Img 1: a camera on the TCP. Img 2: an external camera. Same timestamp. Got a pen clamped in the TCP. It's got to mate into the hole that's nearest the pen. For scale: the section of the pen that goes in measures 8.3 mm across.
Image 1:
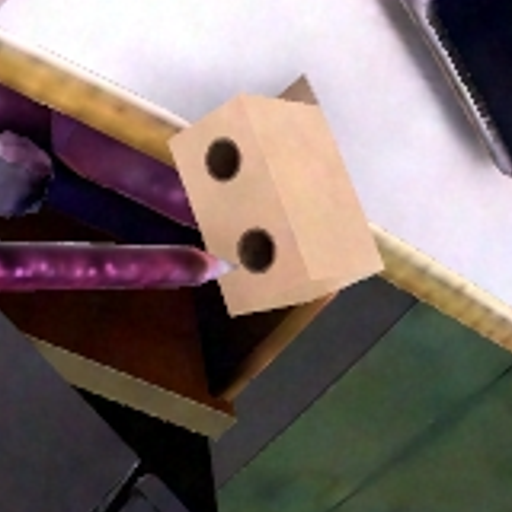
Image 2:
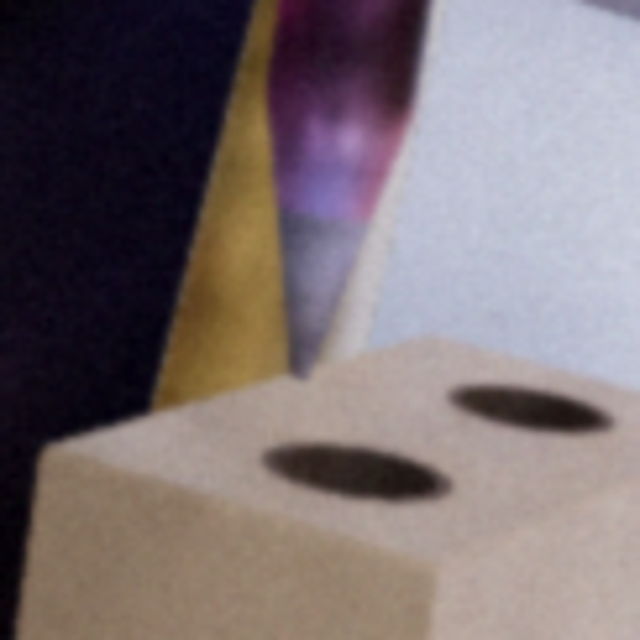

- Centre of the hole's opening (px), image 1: (256, 250)
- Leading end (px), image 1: (237, 266)
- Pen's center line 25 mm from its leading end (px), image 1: (157, 266)
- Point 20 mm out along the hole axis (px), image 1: (203, 255)
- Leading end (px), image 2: (299, 377)
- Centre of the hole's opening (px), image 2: (357, 472)
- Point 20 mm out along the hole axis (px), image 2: (415, 112)
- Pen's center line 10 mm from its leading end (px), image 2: (327, 194)
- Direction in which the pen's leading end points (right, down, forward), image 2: [-0.15, 0.98, 0.13]
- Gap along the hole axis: 5 mm
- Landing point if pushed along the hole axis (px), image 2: (286, 464)
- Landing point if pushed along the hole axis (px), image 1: (249, 265)

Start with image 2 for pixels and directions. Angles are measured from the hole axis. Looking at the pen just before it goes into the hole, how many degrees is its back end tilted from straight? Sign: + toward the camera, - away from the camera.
-6°

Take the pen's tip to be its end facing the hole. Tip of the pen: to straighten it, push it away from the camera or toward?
Away

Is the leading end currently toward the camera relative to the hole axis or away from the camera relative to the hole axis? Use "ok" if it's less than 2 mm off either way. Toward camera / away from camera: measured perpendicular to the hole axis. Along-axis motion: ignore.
ok

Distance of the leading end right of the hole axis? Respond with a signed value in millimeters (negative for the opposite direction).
-4

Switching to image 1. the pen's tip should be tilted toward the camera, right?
no
